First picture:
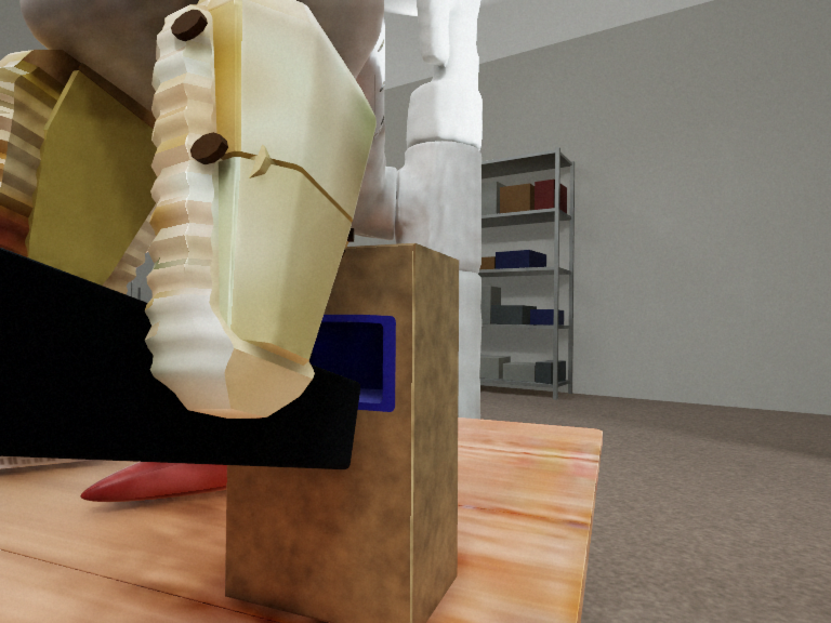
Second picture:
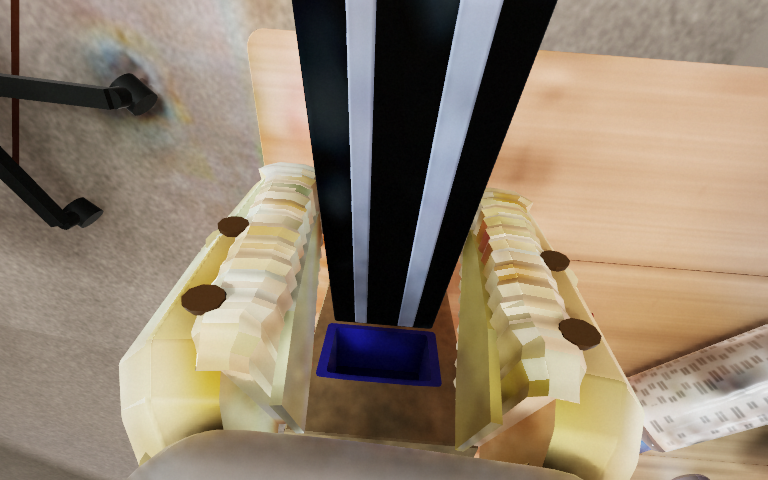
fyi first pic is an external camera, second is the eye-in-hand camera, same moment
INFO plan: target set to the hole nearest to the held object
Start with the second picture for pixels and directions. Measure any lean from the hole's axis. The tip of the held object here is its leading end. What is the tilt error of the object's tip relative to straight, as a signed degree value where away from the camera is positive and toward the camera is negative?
+15°
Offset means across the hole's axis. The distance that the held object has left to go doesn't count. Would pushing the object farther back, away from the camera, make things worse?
Yes
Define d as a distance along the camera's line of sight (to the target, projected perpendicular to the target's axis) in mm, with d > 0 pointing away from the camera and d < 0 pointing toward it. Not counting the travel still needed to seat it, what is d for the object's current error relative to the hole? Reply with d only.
20.2
